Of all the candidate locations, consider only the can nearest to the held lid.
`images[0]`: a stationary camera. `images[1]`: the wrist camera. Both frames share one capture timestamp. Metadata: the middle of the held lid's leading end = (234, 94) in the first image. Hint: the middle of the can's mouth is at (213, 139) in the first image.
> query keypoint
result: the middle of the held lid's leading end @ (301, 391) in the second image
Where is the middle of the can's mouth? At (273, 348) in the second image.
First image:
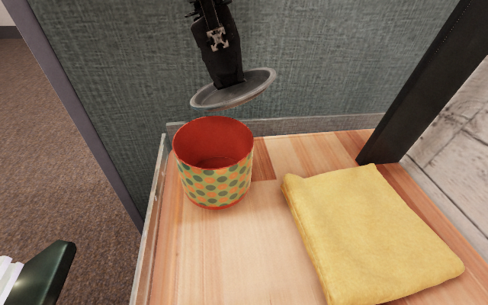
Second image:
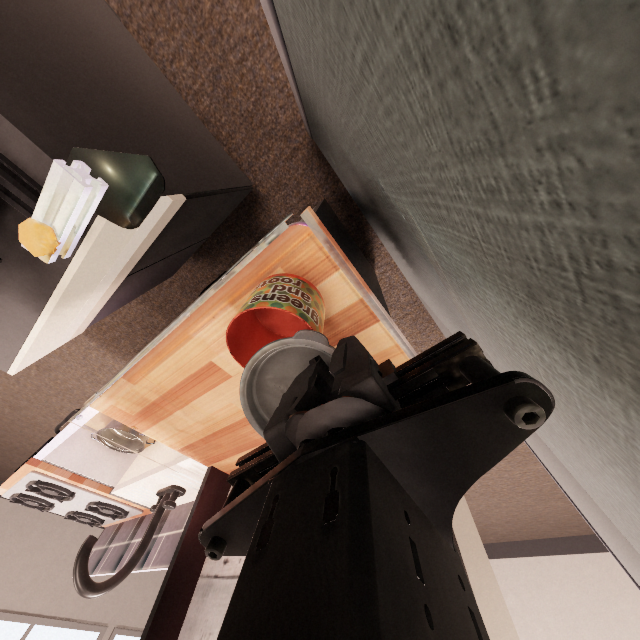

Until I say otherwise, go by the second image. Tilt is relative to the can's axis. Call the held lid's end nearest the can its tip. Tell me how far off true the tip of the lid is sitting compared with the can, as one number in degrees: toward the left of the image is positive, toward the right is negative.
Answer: -7.3°

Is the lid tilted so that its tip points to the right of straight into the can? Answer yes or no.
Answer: yes

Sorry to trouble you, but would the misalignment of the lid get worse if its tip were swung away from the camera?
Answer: Yes

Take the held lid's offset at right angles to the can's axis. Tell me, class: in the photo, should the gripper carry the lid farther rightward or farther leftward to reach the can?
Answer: It should carry it farther leftward.

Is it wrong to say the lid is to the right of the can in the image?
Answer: No

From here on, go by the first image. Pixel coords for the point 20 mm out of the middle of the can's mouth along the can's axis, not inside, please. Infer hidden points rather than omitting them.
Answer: (211, 118)

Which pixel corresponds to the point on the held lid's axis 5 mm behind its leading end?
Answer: (232, 87)

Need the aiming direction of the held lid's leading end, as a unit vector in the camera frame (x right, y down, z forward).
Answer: [0.32, 0.78, 0.53]

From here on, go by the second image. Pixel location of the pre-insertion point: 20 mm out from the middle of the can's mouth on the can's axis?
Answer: (264, 370)

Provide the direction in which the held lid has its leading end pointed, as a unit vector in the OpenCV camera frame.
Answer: [0.09, -0.18, 0.98]

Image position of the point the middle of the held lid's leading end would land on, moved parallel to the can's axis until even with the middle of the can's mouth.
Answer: (307, 355)

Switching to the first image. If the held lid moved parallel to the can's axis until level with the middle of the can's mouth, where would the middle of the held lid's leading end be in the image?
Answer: (234, 125)
